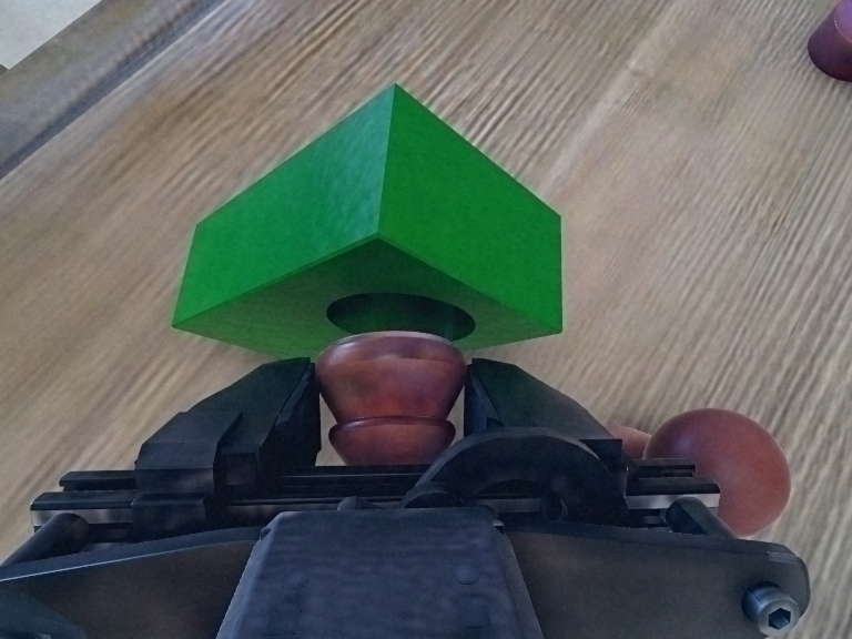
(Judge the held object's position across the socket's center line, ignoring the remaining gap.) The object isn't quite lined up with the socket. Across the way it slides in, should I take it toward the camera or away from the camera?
away
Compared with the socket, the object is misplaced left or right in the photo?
Left
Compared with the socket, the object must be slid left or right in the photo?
Right
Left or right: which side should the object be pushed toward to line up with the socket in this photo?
right
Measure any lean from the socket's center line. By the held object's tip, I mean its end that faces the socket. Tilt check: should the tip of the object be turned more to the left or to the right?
right
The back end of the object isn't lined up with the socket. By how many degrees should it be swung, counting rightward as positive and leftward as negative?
-7°
